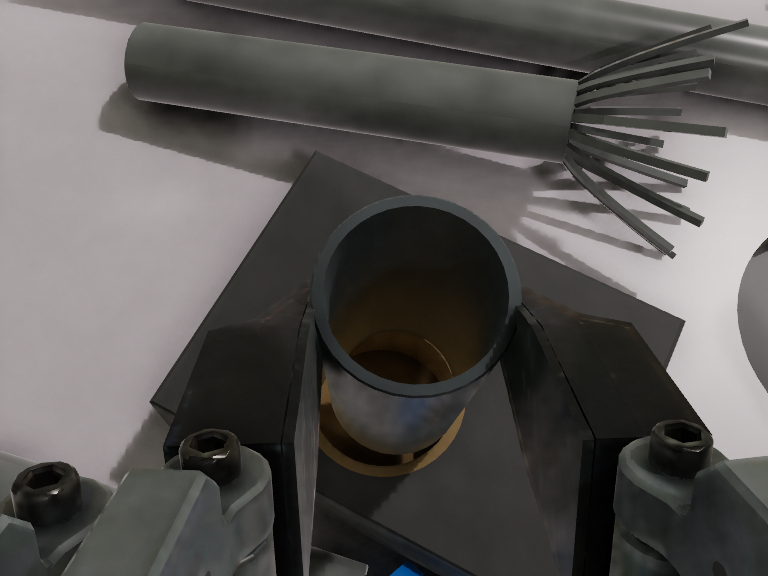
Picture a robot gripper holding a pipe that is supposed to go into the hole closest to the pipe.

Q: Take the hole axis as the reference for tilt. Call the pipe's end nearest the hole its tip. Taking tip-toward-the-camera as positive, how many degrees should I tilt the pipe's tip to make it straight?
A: 7 degrees
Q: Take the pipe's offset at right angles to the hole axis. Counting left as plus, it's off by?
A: -2.7 mm
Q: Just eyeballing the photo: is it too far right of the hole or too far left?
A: It's too far right.
